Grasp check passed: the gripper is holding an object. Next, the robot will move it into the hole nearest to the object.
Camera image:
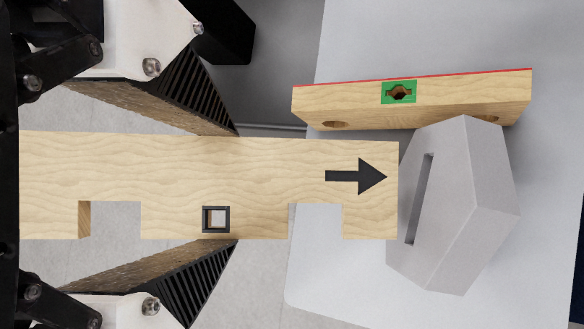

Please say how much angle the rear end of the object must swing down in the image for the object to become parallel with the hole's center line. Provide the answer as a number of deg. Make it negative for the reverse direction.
-12
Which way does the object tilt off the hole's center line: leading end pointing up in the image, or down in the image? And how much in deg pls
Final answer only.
12° up
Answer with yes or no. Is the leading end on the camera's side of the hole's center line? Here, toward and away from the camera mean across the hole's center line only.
Yes
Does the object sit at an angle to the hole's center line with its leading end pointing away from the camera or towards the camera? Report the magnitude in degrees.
6° towards
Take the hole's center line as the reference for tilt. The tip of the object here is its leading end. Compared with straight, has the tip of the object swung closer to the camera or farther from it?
closer
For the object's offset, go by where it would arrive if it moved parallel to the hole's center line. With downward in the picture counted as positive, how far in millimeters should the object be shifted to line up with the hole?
+2 mm
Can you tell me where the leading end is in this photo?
[395, 190]
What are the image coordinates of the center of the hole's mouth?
[418, 198]
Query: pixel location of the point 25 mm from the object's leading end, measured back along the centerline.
[362, 190]
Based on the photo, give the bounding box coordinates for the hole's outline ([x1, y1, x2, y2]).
[404, 152, 434, 246]
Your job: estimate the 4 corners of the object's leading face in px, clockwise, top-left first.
[393, 144], [399, 141], [397, 239], [391, 236]
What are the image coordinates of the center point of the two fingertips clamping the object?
[225, 187]
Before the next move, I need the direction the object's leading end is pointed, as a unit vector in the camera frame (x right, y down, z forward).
[1.00, 0.01, 0.10]
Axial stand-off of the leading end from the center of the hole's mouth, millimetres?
23 mm
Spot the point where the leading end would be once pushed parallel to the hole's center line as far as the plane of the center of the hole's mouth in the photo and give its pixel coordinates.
[422, 197]
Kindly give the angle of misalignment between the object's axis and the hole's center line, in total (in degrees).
14
